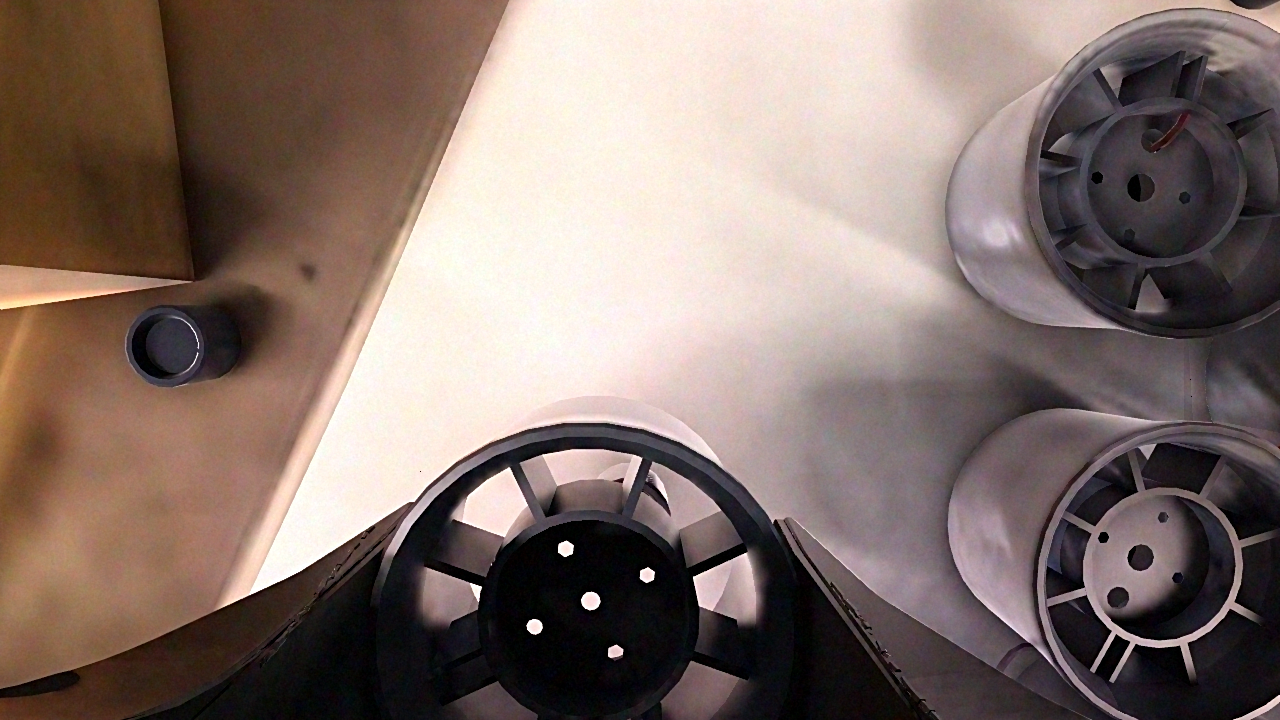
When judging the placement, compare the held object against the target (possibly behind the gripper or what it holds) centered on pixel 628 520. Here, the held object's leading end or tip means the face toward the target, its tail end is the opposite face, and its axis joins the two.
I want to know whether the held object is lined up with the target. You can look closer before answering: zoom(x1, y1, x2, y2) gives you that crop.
zoom(390, 320, 790, 720)
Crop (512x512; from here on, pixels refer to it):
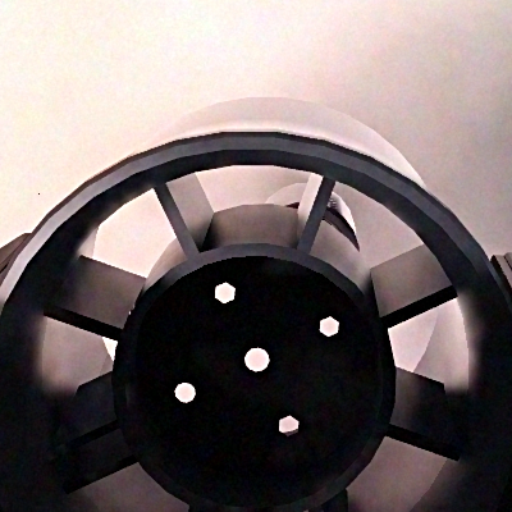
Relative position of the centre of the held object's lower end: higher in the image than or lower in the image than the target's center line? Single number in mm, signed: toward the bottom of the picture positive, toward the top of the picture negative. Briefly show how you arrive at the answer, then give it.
Leading end at (266, 279), target at (305, 256)
Gap along the axis ≈ 25.6 mm
Pushed straight on, it lands at (271, 240)
Its miss has a component of 16.1 px toward the top of the picture
Scale that way ≈ 6.07 px/mm
Offset = 16.1 / 6.07 = 2.7 mm
Answer: -2.7
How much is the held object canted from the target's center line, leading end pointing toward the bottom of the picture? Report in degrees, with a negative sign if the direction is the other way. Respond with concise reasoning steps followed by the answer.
Leading end at (266, 279)
50 mm back along its center line: (250, 413)
If it were straight, that would be at (253, 404)
The difference has a component of 8.7 px toward the bottom of the picture
At about 9.83 px/mm, that's 8.7 / 9.83 = 0.9 mm
Its tail end leans asin(0.9 / 50) = 1° that way, so its leading end points toward the top of the picture
Answer: -1
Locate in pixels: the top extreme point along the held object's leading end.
(266, 95)
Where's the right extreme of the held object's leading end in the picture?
(451, 279)
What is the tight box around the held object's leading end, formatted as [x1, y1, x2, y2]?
[82, 96, 450, 458]
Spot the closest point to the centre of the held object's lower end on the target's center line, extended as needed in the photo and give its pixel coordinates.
(306, 297)
